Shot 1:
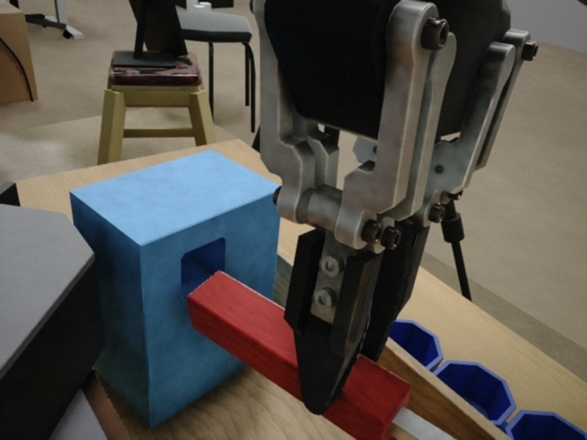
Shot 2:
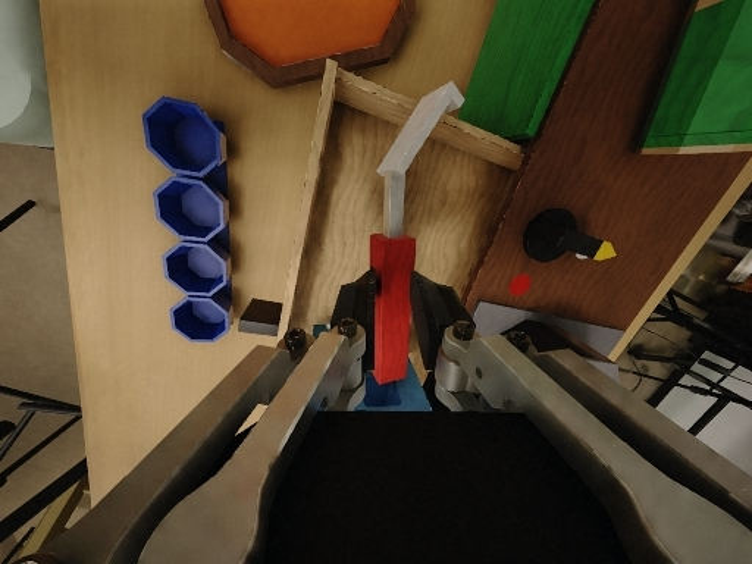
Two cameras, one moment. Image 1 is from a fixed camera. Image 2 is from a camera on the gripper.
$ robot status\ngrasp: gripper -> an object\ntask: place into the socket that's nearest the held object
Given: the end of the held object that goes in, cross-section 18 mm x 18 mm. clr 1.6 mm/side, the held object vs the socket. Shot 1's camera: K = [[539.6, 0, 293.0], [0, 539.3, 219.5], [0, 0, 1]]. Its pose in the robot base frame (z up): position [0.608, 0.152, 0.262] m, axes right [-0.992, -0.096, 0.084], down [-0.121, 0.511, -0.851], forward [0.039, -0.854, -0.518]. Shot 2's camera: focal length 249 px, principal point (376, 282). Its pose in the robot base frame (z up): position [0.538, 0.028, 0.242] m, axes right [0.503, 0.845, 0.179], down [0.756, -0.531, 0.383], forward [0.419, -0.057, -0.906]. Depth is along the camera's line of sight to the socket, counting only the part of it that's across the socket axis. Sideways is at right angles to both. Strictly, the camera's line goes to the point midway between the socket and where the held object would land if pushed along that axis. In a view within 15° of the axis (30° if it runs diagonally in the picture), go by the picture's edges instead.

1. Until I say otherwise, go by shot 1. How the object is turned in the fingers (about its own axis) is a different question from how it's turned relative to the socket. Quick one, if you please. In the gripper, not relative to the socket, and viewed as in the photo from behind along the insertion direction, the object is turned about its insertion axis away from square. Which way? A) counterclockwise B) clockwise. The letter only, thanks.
A
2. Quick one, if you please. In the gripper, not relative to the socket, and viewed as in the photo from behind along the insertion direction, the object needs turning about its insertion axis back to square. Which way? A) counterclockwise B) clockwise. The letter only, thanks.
B
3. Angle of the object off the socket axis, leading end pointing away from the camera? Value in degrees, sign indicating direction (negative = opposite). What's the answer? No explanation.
-5
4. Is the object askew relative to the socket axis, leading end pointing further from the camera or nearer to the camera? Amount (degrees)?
nearer, 5 deg
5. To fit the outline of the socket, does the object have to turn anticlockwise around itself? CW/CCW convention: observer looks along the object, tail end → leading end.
no
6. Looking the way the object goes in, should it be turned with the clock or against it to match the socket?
With it
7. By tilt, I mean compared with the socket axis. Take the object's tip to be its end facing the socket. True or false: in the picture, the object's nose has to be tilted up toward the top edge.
True
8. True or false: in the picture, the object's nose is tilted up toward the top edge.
False
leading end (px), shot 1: (204, 297)
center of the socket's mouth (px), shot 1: (203, 268)
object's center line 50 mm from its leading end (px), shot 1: (311, 365)
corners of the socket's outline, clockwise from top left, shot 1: (180, 255), (225, 235), (224, 279), (181, 301)
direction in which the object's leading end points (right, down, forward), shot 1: [-0.79, -0.39, 0.47]
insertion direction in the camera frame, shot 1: [-0.72, -0.41, 0.56]
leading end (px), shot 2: (387, 372)
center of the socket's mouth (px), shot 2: (380, 390)
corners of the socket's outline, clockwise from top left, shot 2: (360, 378), (393, 377), (402, 405), (364, 407)
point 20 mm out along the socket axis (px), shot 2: (384, 363)
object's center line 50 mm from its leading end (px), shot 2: (390, 296)
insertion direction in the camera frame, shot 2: [-0.12, 0.92, 0.37]
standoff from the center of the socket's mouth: 6.6 mm
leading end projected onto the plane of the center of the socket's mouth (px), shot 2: (385, 380)
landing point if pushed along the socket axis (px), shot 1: (193, 289)
